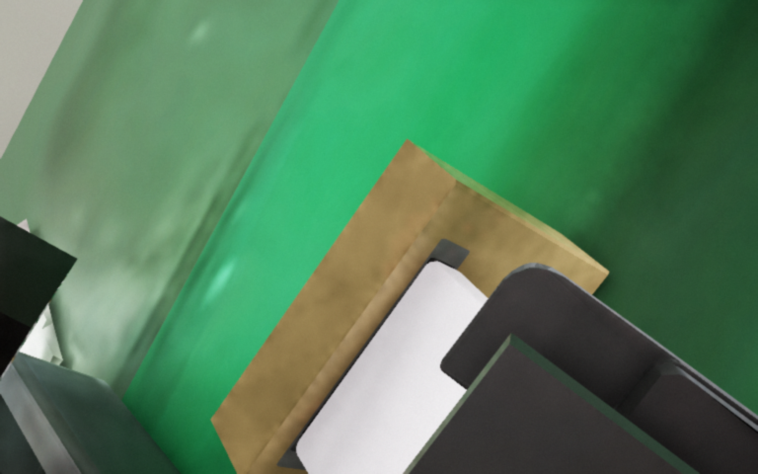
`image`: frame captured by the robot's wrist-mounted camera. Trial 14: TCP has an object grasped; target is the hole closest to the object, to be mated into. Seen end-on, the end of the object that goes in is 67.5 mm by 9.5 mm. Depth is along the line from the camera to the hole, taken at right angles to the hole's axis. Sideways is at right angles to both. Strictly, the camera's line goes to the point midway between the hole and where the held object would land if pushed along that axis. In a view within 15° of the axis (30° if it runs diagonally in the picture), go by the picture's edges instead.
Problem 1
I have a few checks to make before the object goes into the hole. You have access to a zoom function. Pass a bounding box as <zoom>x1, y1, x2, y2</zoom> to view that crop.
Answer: <zoom>170, 54, 590, 474</zoom>
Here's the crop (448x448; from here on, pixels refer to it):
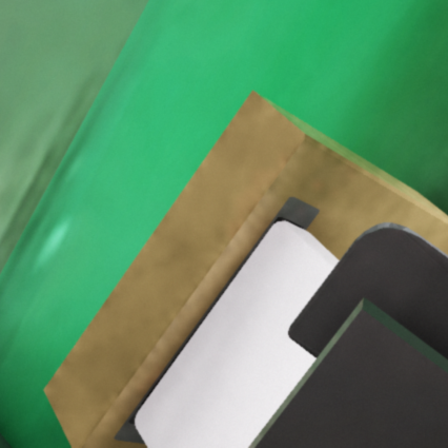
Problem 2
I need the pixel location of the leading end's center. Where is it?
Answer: [214, 323]
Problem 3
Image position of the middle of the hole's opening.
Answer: [214, 326]
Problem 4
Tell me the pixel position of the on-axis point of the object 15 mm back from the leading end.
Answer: [244, 361]
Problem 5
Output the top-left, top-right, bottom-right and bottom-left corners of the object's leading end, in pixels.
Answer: [277, 216], [299, 227], [157, 422], [131, 418]
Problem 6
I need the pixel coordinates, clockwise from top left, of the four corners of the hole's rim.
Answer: [279, 215], [304, 227], [156, 427], [127, 423]
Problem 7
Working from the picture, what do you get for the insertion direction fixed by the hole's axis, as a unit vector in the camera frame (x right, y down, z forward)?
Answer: [-0.49, -0.52, 0.70]
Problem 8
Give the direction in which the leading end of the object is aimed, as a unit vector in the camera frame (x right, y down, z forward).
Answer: [-0.50, -0.51, 0.70]
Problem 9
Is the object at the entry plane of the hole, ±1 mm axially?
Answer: Yes
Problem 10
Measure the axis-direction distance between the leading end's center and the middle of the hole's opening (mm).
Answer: 0.7
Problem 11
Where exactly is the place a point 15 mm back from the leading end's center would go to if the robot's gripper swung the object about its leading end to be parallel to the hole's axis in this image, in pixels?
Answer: [244, 362]
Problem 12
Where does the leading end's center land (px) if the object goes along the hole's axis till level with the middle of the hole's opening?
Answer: [213, 322]
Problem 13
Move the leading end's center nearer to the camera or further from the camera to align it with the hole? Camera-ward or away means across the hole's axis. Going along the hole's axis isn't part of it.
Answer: Further
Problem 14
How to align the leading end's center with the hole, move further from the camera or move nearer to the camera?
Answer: Further
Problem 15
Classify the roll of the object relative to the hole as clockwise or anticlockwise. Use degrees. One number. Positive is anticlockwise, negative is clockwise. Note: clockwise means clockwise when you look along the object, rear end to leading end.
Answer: -0.3
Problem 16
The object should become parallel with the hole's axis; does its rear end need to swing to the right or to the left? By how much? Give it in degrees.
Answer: 0.7 degrees left
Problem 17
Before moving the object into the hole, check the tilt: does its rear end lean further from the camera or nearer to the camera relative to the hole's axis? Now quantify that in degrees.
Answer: 0.0 degrees
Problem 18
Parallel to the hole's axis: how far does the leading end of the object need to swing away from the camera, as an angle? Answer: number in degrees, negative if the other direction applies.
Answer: 0.0
